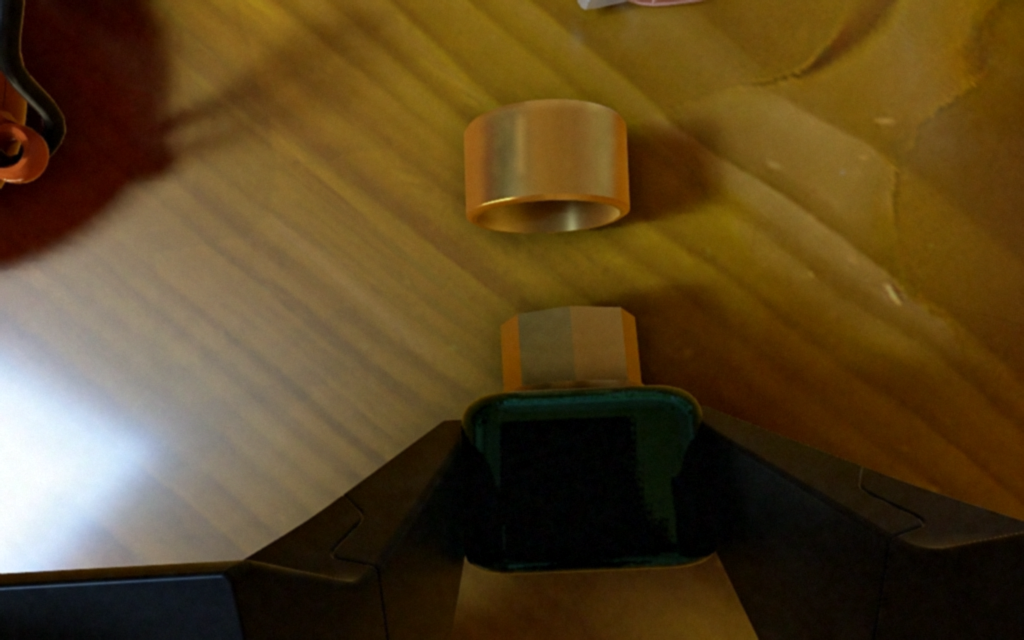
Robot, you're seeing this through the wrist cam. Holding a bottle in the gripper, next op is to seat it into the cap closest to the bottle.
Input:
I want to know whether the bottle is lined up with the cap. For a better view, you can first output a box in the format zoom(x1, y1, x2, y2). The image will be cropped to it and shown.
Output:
zoom(270, 120, 750, 600)
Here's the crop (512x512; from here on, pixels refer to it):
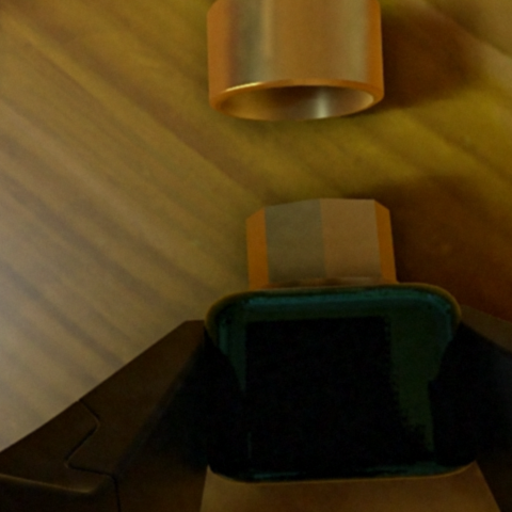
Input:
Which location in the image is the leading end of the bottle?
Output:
[317, 212]
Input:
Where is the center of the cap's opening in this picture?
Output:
[296, 104]
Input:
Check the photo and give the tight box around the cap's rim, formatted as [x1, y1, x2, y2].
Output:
[219, 85, 372, 120]
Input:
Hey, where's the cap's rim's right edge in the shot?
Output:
[373, 100]
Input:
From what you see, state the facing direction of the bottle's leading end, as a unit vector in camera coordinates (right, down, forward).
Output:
[-0.04, -0.97, 0.24]
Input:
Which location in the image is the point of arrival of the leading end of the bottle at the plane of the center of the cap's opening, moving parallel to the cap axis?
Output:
[313, 107]
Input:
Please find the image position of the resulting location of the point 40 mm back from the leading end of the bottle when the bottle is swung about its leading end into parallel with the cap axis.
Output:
[325, 440]
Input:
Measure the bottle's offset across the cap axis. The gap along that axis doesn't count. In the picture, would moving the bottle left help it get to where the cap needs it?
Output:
Yes
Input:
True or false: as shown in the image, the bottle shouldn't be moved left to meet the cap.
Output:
False
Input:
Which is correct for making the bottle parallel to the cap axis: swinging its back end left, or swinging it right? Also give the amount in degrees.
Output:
left, 1°
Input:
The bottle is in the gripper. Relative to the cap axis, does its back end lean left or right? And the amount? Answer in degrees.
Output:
right, 1°
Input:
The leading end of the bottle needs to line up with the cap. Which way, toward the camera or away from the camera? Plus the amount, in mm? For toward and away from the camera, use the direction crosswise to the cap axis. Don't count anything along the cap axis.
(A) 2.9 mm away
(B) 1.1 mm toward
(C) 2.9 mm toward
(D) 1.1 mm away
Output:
C
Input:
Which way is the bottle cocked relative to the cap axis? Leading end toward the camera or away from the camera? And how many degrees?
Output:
away, 11°
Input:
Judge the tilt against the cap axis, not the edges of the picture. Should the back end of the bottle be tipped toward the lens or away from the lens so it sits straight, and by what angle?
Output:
Away from the lens, 11°
